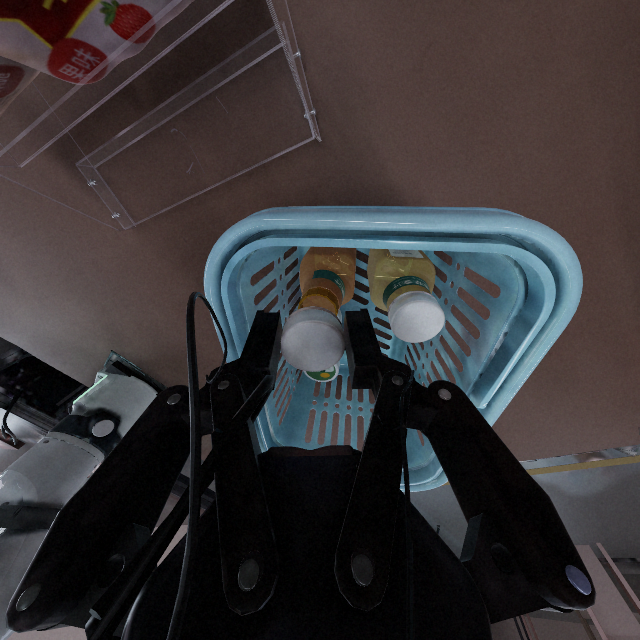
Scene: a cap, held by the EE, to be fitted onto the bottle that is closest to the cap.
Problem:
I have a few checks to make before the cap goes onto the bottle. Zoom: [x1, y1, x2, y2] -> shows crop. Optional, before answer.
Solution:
[250, 250, 380, 380]
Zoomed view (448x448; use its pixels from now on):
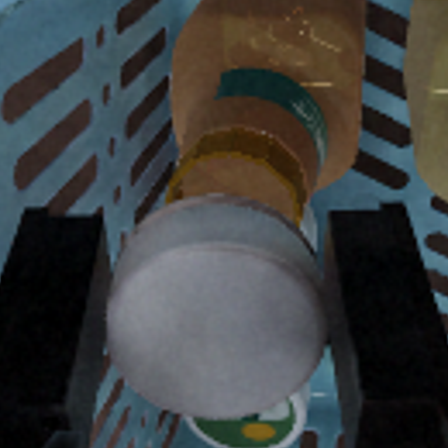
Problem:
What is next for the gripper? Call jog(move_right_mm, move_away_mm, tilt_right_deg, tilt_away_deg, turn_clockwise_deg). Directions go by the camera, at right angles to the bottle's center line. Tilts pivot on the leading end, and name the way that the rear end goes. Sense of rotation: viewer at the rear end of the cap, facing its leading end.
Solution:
jog(-1.3, 6.4, -9, 4, 0)
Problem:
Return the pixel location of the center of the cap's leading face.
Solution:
(217, 284)
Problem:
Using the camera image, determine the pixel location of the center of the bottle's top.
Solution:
(232, 214)
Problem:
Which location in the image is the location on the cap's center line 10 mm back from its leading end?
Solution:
(216, 316)
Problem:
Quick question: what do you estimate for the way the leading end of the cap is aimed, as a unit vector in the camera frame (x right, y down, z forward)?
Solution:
[-0.02, -0.52, 0.86]
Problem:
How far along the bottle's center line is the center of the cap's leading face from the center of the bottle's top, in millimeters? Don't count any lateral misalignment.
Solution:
36 mm
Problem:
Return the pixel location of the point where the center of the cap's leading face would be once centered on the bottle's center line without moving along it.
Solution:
(202, 307)
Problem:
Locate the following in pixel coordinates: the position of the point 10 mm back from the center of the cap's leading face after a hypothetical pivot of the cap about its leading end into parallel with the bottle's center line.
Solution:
(207, 317)
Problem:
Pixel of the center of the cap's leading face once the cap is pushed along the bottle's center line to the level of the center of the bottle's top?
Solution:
(244, 193)
